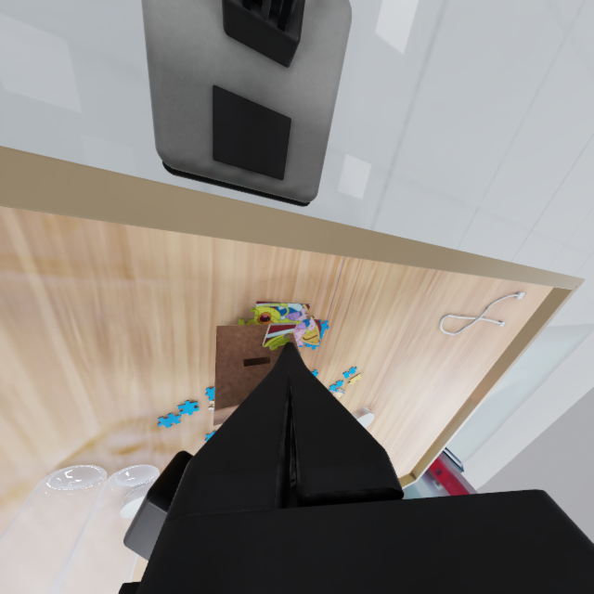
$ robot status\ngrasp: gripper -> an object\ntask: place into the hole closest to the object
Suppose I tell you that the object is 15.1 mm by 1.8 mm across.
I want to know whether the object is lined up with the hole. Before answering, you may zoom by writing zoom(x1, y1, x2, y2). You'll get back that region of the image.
zoom(220, 290, 320, 390)
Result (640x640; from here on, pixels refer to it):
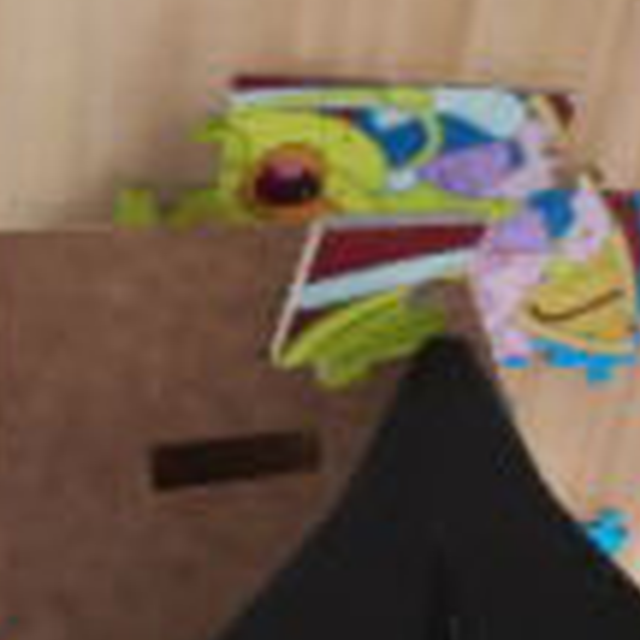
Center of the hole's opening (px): (238, 458)
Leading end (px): (339, 380)
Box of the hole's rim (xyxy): [149, 427, 323, 492]
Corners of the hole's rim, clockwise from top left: (149, 446), (315, 427), (323, 470), (153, 492)
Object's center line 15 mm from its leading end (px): (377, 289)
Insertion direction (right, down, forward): [-0.31, 0.72, 0.62]
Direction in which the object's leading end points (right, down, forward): [-0.31, 0.73, 0.61]
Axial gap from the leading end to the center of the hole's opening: 21.5 mm
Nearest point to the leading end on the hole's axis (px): (274, 351)
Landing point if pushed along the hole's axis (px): (295, 484)
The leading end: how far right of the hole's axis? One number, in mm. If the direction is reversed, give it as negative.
+7.0
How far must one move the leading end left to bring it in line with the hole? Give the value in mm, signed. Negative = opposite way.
+7.0
